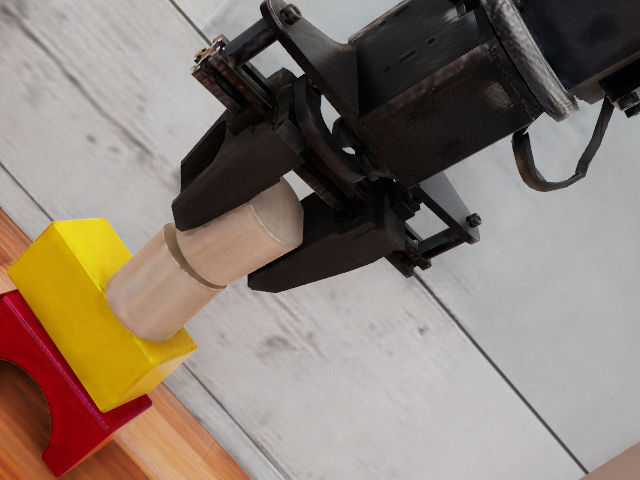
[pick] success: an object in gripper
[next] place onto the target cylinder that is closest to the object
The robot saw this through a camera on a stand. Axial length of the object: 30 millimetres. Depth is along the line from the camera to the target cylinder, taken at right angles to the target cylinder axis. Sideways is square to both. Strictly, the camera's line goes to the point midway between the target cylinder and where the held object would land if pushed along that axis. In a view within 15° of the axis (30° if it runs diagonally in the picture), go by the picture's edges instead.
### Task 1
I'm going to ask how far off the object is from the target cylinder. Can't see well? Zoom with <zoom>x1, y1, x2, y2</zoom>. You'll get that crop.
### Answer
<zoom>120, 140, 310, 330</zoom>
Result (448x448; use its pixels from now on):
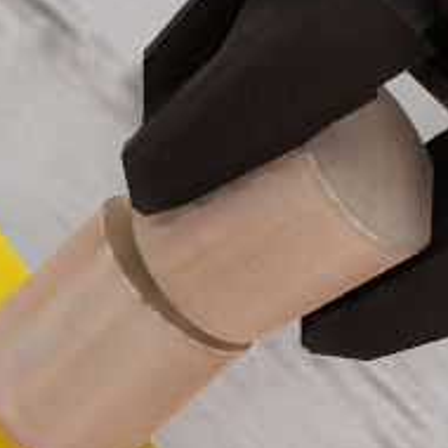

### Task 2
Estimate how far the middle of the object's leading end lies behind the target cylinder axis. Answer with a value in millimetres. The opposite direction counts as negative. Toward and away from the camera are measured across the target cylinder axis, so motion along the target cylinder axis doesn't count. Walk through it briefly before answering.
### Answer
Leading end at (206, 248), target cylinder at (182, 271)
Gap along the axis ≈ 5.2 mm
Pushed straight on, it lands at (181, 271)
Its miss has a component of 0.6 px toward the viewer
Scale that way ≈ 3.19 px/mm
Offset = 0.6 / 3.19 = 0.2 mm
So: -0.2

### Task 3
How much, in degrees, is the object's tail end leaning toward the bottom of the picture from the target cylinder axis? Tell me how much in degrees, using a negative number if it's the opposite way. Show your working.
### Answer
Leading end at (206, 248)
30 mm back along its center line: (371, 149)
If it were straight, that would be at (359, 107)
The difference has a component of 38.9 px toward the bottom of the picture
At about 7.68 px/mm, that's 38.9 / 7.68 = 5.1 mm
Its tail end leans asin(5.1 / 30) = 10° that way, so its leading end points toward the top of the picture
So: 10

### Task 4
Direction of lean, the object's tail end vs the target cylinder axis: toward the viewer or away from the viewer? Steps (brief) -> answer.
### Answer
If it were straight, the object would be seen about 65° from end-on
It's seen about 55° from end-on
Its tail end leans 65 - 55 = 10° toward the viewer, so its leading end points away from the viewer
So: toward
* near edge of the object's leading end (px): (156, 289)
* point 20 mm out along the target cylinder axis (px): (281, 179)
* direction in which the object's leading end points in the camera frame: [-0.78, 0.43, 0.46]
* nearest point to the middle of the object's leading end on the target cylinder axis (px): (207, 248)
